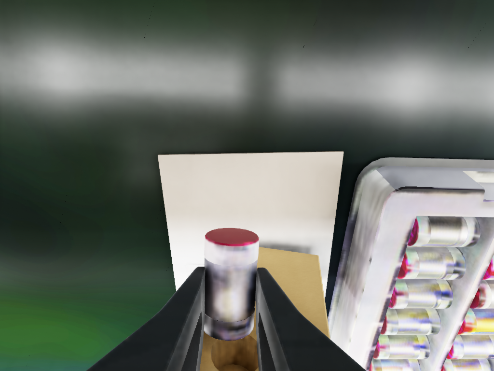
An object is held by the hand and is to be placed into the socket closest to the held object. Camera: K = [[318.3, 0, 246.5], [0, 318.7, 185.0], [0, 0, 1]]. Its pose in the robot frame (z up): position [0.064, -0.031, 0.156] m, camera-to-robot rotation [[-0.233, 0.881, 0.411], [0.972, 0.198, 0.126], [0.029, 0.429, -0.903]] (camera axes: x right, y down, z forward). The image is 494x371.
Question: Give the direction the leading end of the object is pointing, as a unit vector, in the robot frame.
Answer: [0.95, 0.16, 0.28]
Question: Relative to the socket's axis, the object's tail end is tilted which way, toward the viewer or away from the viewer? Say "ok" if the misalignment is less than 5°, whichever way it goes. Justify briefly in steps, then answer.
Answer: Leading end at [227, 325]
30 mm back along its center line: [231, 245]
If it were straight, that would be at [233, 258]
The difference has a component of 15.4 px away from the viewer
At about 1.85 px/mm, that's 15.4 / 1.85 = 8.3 mm
Its tail end leans asin(8.3 / 30) = 16° that way, so its leading end points toward the viewer
Final answer: away
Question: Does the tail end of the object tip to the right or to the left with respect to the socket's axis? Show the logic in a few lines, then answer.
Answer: Leading end at [227, 325]
30 mm back along its center line: [231, 245]
If it were straight, that would be at [233, 258]
The difference has a component of 3.3 px to the left
At about 2.99 px/mm, that's 3.3 / 2.99 = 1.1 mm
Its tail end leans asin(1.1 / 30) = 2° that way, so its leading end points to the right
Final answer: left
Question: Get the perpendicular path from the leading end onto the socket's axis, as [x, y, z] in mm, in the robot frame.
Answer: [-0.6, 4.1, 0.3]
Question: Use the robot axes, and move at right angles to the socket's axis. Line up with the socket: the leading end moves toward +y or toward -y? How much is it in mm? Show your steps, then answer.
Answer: Move to the right ≈ 4.1 mm, along [-0.15, 0.99, 0.07]
Move away from the viewer ≈ 0.0 mm, along [-0.01, 0.07, -1.00]
y: 4.1 × 0.99 + 0.0 × 0.07 = 4.1 mm
Final answer: 4.1 mm +y
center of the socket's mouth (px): [236, 353]
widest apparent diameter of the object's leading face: 52 px
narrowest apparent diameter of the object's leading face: 31 px
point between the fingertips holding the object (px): [231, 280]
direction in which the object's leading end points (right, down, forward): [-0.05, 0.99, 0.16]
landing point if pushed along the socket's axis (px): [225, 351]
